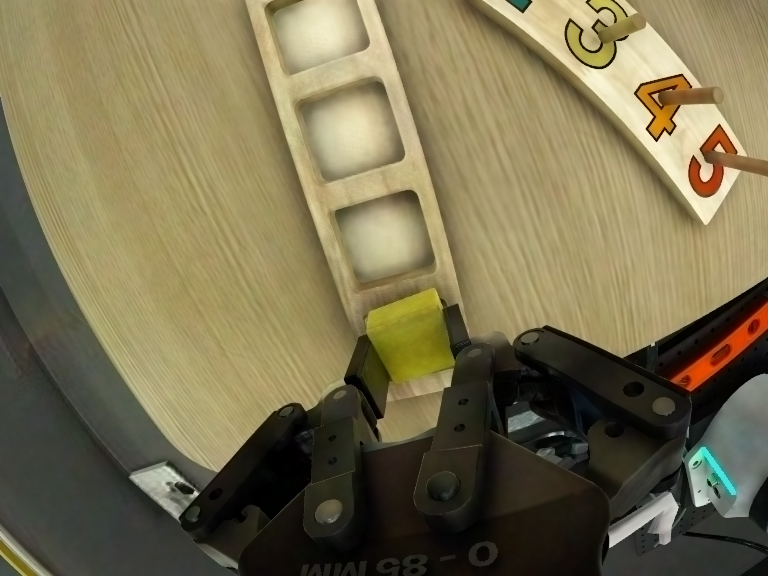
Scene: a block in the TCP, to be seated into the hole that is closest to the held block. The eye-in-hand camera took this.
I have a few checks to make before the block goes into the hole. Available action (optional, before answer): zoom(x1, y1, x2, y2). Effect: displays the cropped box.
zoom(320, 260, 550, 490)
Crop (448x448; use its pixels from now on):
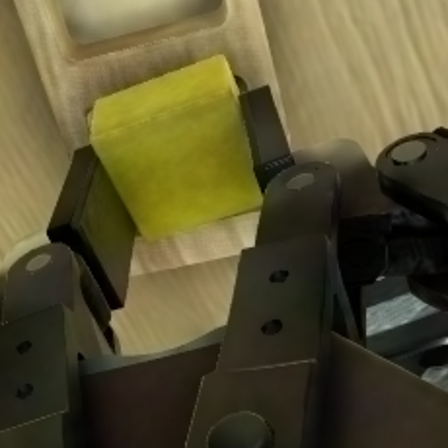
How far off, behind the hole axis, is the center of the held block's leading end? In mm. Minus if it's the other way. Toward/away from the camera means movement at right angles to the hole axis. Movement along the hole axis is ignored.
-11.4
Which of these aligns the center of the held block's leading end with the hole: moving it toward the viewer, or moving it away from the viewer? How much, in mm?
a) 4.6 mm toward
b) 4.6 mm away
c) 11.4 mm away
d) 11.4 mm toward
c
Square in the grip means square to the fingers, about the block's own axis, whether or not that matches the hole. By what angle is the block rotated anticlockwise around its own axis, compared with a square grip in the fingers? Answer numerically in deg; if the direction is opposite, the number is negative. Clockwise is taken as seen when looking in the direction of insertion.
+1
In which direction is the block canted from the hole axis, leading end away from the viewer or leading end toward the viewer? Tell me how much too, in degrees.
6° toward
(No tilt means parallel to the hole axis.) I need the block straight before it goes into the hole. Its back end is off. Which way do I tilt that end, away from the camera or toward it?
Toward the camera.
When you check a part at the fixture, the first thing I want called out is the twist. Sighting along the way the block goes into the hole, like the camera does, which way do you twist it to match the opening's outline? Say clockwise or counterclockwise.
clockwise
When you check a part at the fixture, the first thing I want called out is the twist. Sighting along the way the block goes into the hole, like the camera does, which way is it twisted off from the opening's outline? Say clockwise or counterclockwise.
counterclockwise
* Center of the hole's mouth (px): (183, 160)
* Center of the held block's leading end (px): (182, 129)
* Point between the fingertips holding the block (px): (186, 148)
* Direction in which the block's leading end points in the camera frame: [0.03, -0.44, 0.90]
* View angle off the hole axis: 29°
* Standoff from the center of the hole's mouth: 6.0 mm
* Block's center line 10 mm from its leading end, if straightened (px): (183, 149)
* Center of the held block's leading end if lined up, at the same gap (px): (183, 172)
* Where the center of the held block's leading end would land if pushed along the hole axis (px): (182, 118)
